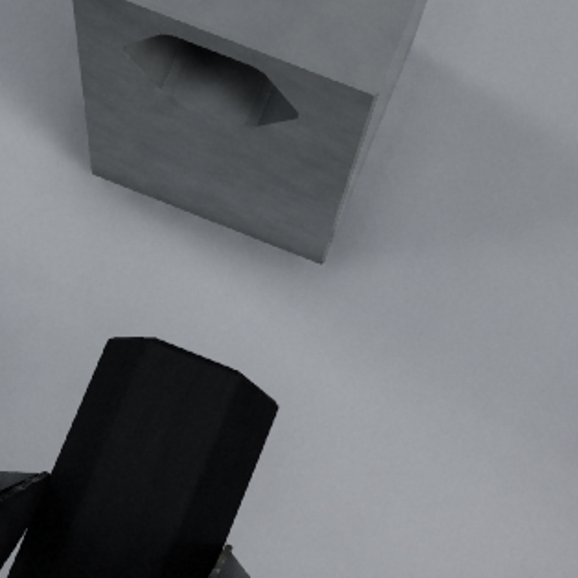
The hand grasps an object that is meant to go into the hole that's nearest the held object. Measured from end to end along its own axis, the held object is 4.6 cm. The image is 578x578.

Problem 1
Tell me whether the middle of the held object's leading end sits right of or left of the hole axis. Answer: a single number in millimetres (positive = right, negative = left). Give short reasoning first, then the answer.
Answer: Leading end at [195, 368], hole at [210, 82]
Gap along the axis ≈ 34.9 mm
Pushed straight in, it lands at [300, 114]
Its miss has a component of 95.7 px right
Scale that way ≈ 7.99 px/mm
Offset = 95.7 / 7.99 = 12.0 mm
Answer: 12.0

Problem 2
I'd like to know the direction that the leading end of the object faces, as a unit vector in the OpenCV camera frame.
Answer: [0.38, -0.90, 0.23]

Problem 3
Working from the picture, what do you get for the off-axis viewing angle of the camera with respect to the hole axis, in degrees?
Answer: 71 degrees

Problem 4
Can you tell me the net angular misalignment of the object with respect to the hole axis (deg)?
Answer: 1 degree

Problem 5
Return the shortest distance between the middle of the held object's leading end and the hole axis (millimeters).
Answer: 12.1 mm
